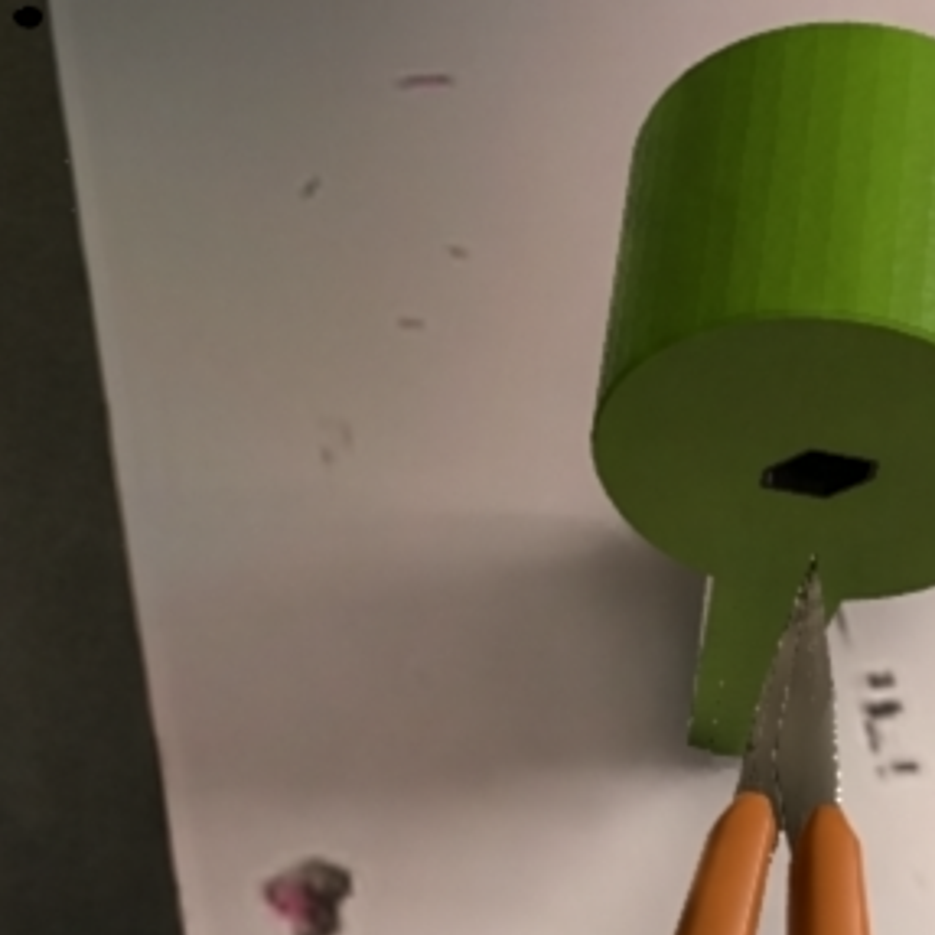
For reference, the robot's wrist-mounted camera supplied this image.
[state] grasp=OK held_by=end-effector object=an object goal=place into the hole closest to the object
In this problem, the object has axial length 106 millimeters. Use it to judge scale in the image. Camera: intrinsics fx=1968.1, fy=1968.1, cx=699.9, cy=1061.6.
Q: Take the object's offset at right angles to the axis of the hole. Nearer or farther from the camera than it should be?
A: nearer
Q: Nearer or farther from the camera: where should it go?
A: farther
